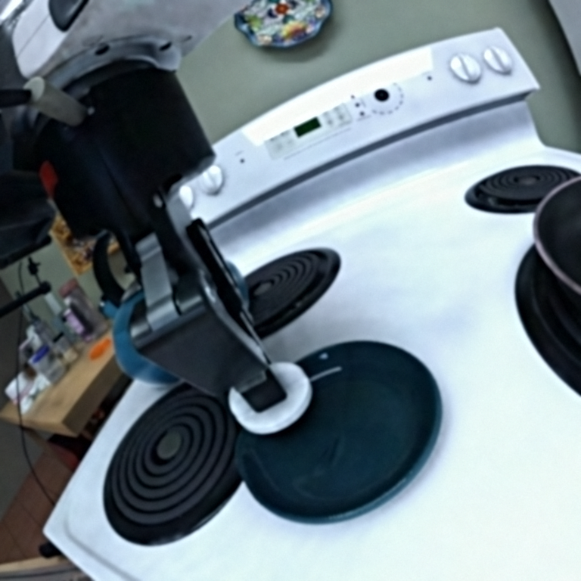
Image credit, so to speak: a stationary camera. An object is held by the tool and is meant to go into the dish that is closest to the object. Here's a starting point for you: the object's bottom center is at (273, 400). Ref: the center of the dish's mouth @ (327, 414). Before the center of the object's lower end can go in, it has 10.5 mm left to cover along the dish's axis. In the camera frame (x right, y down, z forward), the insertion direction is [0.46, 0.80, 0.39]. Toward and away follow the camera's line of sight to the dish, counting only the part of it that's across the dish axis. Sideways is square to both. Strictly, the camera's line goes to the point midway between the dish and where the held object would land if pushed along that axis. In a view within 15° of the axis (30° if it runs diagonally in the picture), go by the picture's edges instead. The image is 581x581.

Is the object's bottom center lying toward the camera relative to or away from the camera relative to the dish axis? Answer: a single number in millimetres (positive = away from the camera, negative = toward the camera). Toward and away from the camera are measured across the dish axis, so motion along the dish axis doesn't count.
28.3
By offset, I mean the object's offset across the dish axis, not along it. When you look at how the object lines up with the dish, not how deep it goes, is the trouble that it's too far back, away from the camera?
Yes
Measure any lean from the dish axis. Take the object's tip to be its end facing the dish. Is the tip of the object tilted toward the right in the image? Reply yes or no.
no
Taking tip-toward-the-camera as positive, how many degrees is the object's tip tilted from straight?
-2 degrees
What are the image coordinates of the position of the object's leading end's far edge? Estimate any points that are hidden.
(260, 380)
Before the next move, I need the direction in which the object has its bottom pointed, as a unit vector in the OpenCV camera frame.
[0.40, 0.82, 0.41]
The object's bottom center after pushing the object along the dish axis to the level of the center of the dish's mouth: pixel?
(281, 409)
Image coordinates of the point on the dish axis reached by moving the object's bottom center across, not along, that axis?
(320, 404)
